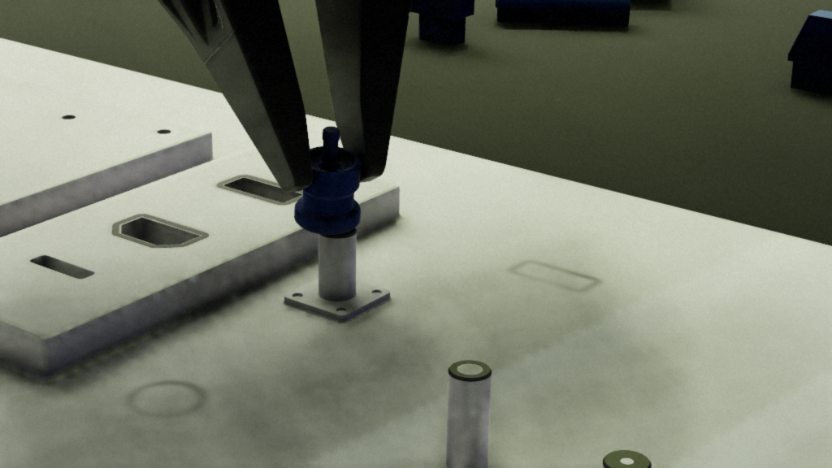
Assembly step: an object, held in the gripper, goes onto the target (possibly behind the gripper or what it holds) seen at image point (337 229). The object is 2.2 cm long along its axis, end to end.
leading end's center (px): (327,219)
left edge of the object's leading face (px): (294,218)
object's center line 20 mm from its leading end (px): (331,137)
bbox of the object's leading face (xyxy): [294, 204, 360, 235]
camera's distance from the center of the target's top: 35.7 cm
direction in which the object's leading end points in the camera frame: [-0.07, 0.87, 0.49]
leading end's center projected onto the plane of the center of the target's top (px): (327,225)
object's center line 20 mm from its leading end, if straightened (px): (326,132)

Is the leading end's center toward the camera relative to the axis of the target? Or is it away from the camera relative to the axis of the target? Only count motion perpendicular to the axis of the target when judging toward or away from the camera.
away

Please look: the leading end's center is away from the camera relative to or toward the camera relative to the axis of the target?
away

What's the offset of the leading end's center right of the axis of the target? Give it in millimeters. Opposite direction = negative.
-2

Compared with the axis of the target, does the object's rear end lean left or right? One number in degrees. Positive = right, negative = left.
3

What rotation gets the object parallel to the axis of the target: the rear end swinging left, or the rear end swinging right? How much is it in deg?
left, 3°

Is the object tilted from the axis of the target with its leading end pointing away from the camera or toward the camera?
away

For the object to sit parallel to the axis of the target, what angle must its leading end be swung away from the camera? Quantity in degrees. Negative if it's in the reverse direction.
-8
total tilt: 8°
